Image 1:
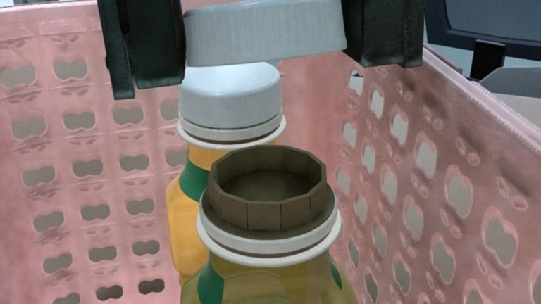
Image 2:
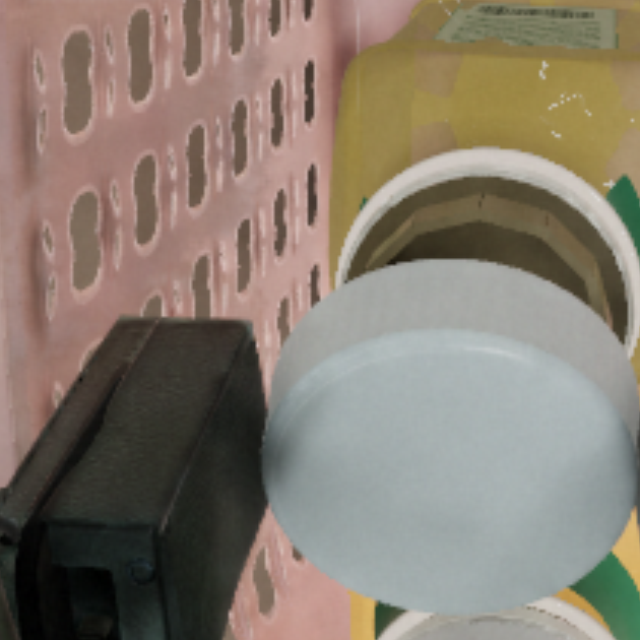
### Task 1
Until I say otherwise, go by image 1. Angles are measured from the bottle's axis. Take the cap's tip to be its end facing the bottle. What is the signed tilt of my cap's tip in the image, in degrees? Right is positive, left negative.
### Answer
6°
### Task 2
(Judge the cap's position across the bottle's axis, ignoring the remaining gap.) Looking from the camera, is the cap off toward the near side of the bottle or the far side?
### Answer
Near side
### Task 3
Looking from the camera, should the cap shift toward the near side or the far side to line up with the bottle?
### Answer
Far side
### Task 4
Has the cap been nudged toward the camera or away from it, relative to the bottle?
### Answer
Toward it
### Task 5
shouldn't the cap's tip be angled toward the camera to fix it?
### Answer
no
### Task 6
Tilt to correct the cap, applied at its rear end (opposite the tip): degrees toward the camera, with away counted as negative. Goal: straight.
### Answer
17°
